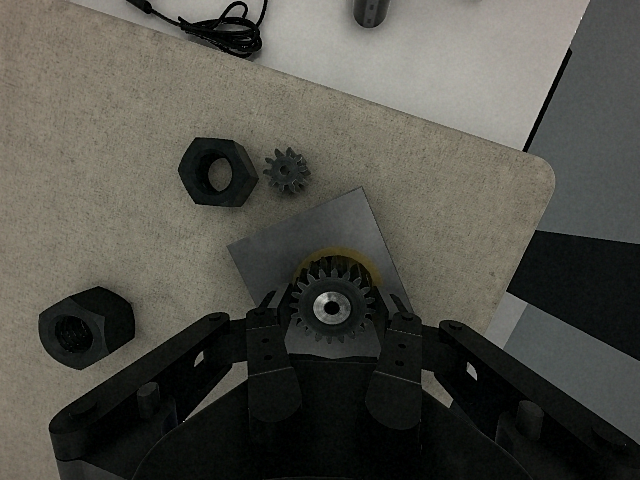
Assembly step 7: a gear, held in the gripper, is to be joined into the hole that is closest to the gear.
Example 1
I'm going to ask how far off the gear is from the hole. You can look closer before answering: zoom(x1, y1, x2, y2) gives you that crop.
zoom(260, 210, 440, 390)
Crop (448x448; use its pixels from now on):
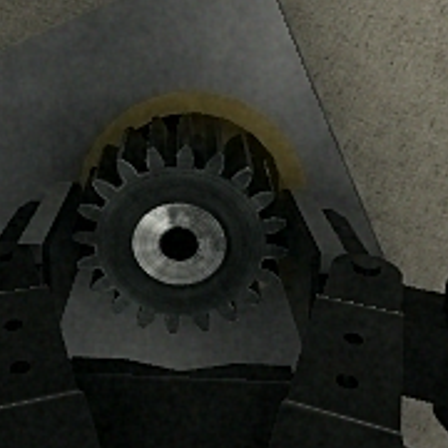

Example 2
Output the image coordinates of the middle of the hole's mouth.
x=191, y=204

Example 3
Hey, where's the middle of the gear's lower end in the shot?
x=179, y=202

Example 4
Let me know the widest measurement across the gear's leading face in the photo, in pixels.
190 px

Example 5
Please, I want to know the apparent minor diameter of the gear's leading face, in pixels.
168 px

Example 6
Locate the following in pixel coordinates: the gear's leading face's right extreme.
x=276, y=204

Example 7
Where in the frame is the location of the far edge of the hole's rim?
x=190, y=291

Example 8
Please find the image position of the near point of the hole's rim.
x=192, y=112

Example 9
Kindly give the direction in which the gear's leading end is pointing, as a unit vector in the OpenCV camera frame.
[0.06, -0.29, 0.95]

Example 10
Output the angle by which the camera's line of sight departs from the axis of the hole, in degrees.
21°

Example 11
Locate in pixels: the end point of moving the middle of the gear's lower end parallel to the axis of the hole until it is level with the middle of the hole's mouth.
x=180, y=196

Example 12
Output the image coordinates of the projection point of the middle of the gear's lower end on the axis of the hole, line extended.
x=191, y=210

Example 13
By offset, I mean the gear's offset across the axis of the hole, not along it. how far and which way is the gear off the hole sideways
3.1 mm left

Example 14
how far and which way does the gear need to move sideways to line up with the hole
3.1 mm right

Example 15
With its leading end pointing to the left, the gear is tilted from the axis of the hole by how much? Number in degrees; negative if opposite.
0

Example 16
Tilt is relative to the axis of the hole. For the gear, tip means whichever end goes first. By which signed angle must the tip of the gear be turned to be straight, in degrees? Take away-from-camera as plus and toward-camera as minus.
+8°

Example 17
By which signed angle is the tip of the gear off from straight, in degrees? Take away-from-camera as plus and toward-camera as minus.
-8°

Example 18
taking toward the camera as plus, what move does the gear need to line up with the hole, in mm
-2.2 mm
